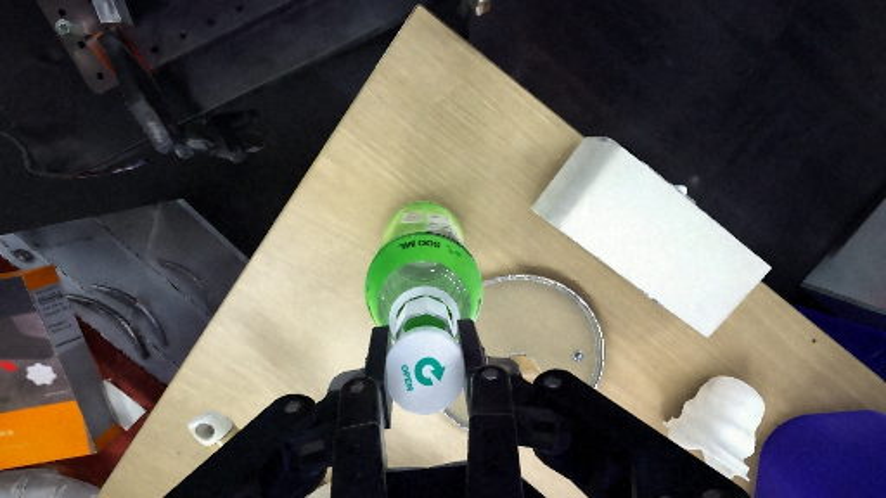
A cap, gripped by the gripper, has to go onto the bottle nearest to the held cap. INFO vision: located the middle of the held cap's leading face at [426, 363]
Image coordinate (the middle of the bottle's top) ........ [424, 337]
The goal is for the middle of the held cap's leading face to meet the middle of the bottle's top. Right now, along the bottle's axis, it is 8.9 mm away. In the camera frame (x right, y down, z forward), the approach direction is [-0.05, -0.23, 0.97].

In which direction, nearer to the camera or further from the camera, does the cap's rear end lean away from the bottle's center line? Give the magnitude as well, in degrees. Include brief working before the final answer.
If it were straight, the cap would be seen about 28° from end-on
It's seen about 8° from end-on
Its rear end leans 28 - 8 = 20° nearer to the camera, so its leading end points further from the camera
Answer: 20° nearer
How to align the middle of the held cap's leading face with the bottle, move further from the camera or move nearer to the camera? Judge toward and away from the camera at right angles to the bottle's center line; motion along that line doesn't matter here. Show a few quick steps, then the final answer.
Leading end at [426, 363], bottle at [424, 337]
Gap along the axis ≈ 8.9 mm
Pushed straight on, it lands at [426, 352]
Its miss has a component of 15.0 px further from the camera
Scale that way ≈ 2.19 px/mm
Offset = 15.0 / 2.19 = 6.8 mm
Answer: nearer
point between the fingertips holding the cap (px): [425, 341]
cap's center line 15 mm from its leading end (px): [425, 369]
